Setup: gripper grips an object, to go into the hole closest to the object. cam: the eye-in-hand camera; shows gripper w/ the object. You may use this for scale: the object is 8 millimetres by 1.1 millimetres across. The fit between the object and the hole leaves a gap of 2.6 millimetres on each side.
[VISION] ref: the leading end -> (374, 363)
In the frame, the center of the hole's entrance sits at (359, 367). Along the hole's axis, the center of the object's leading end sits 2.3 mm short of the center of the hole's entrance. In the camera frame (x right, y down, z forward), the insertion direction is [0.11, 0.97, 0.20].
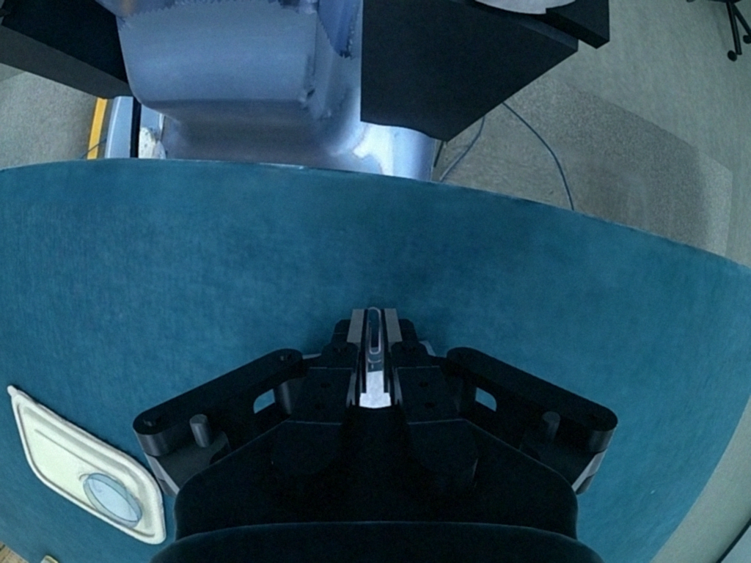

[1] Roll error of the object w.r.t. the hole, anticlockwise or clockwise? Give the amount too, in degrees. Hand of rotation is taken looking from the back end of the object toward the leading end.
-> Can't tell exactly from this view: somewhere between 11.0° clockwise and 18.0° anticlockwise. I'd look again from closer, or from another side.
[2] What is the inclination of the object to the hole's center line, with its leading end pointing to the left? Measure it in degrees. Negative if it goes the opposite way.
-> +5.9
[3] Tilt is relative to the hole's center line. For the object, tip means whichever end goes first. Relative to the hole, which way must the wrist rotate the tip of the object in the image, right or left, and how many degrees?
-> Right, 5.9 degrees
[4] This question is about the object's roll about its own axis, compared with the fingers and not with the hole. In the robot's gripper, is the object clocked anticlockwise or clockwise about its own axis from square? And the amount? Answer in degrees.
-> Hard to tell from this view: somewhere between 11.0° clockwise and 18.0° anticlockwise. I'd look again from closer, or from another side.
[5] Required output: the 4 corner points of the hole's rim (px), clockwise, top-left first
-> (346, 366), (372, 363), (373, 369), (346, 372)
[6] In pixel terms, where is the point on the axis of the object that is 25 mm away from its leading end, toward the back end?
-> (374, 313)
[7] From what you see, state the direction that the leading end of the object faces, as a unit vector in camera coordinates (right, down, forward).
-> [0.01, 0.98, 0.18]
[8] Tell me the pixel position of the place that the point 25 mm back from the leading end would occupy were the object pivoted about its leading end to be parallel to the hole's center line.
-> (368, 314)
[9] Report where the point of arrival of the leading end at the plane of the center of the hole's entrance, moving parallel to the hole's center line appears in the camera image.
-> (375, 367)
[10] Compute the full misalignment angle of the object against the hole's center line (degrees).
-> 6.0°
